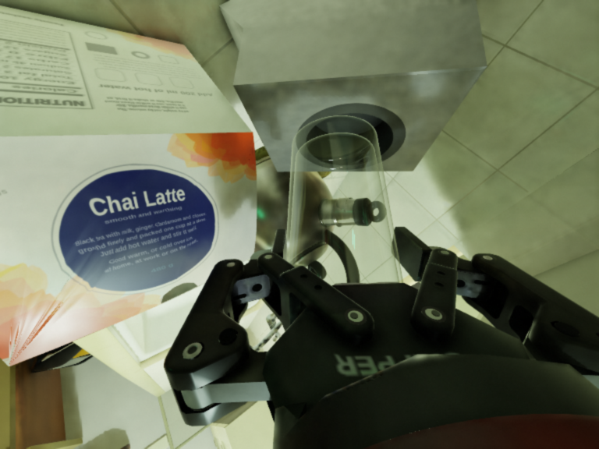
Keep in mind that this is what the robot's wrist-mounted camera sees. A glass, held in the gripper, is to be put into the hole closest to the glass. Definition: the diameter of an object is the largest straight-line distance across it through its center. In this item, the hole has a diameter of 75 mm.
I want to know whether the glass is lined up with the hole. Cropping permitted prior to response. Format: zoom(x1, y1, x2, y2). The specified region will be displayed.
zoom(200, 40, 520, 360)
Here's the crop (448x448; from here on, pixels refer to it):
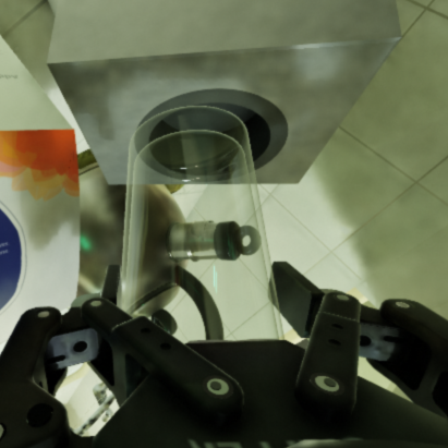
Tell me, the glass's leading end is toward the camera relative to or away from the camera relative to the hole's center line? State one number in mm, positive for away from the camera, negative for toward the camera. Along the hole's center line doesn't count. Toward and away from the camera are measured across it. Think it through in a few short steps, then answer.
Leading end at (186, 141), hole at (207, 145)
Gap along the axis ≈ 6.6 mm
Pushed straight in, it lands at (186, 131)
Its miss has a component of 15.1 px toward the camera
Scale that way ≈ 1.01 px/mm
Offset = 15.1 / 1.01 = 15.0 mm
Final answer: -15.0
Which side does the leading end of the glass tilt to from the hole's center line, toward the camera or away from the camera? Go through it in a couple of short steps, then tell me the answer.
If it were straight, the glass would be seen about 55° from end-on
It's seen about 59° from end-on
Its tail end leans 59 - 55 = 4° away from the camera, so its leading end points toward the camera
Final answer: Toward
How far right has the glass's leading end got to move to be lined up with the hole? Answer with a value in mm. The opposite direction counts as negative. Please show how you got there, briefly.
Leading end at (186, 141), hole at (207, 145)
Gap along the axis ≈ 6.6 mm
Pushed straight in, it lands at (186, 131)
Its miss has a component of 20.8 px left
Scale that way ≈ 1.64 px/mm
Offset = 20.8 / 1.64 = 12.7 mm
Final answer: 12.7
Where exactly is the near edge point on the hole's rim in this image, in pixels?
(210, 102)
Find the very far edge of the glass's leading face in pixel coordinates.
(186, 167)
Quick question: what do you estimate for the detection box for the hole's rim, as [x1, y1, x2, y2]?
[149, 102, 270, 175]
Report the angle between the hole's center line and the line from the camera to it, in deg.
56
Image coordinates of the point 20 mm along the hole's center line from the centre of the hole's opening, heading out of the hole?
(206, 173)
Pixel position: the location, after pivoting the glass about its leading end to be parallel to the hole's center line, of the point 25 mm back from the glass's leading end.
(184, 178)
